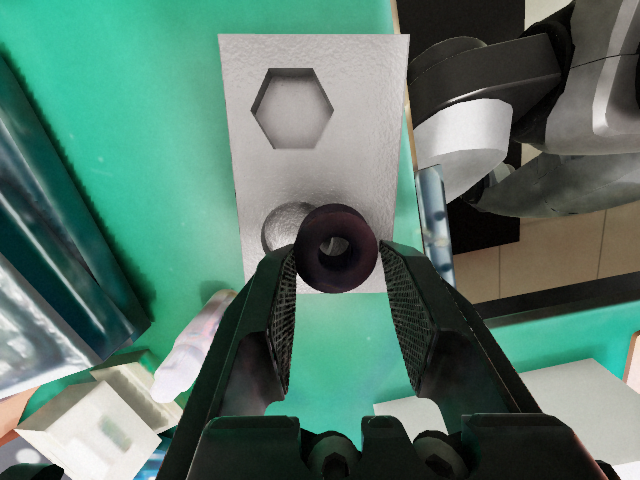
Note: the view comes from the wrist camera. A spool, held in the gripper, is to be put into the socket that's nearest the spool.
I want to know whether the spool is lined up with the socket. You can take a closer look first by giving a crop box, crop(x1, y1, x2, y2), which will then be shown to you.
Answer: crop(190, 120, 410, 340)
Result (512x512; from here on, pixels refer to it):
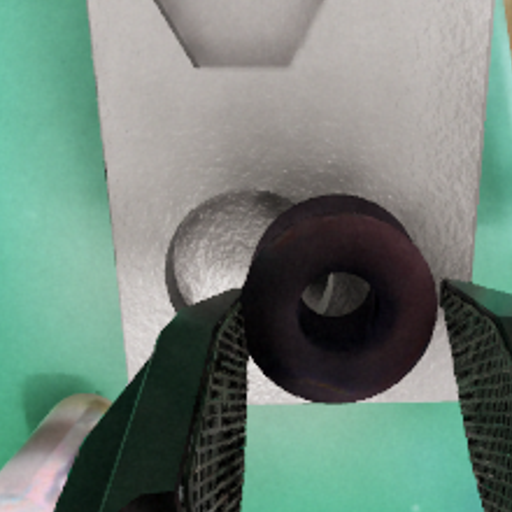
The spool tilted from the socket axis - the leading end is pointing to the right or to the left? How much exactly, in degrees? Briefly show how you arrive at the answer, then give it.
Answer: Leading end at (334, 281)
10 mm back along its center line: (338, 300)
If it were straight, that would be at (338, 299)
The difference has a component of 0.2 px to the right
At about 5.7 px/mm, that's 0.2 / 5.7 = 0.0 mm
Its rear end leans asin(0.0 / 10) = 0° that way
Final answer: 0°
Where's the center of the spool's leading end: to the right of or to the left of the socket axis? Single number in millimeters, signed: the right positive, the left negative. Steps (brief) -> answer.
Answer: Leading end at (334, 281), socket at (249, 276)
Gap along the axis ≈ 12.4 mm
Pushed straight in, it lands at (330, 264)
Its miss has a component of 80.6 px to the right
Scale that way ≈ 4.69 px/mm
Offset = 80.6 / 4.69 = 17.2 mm
Final answer: 17.2
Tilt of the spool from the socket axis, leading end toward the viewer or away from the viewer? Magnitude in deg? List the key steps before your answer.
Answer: Leading end at (334, 281)
10 mm back along its center line: (338, 300)
If it were straight, that would be at (338, 299)
The difference has a component of 1.2 px away from the viewer
At about 5.39 px/mm, that's 1.2 / 5.39 = 0.2 mm
Its rear end leans asin(0.2 / 10) = 1° that way, so its leading end points toward the viewer
Final answer: Toward, 1°
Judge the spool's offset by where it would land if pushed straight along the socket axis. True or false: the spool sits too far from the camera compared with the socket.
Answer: False
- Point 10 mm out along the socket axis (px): (246, 291)
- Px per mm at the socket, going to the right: 4.7
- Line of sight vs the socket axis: 17°
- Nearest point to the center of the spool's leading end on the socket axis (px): (245, 295)
